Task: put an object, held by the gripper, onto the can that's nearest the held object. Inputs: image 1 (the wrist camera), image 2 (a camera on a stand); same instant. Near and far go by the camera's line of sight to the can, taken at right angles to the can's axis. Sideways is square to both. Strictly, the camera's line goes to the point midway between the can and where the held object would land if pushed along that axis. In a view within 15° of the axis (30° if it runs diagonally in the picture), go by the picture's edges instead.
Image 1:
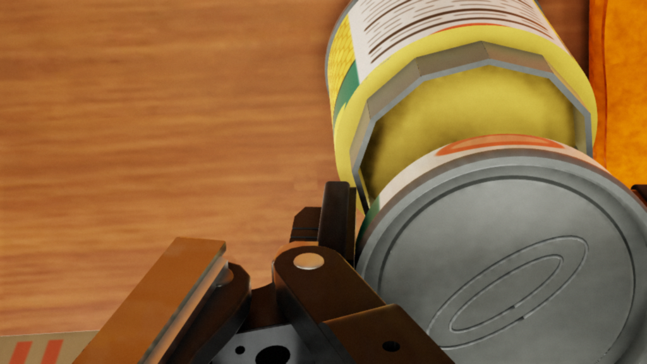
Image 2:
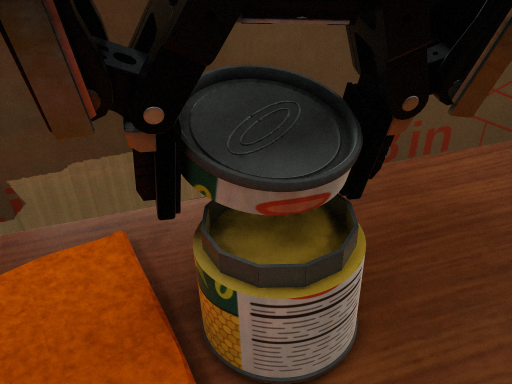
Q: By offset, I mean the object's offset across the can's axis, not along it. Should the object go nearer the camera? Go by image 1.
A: Yes
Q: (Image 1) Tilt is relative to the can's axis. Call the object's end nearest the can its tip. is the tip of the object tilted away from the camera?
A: yes
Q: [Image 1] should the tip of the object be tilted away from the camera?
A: no
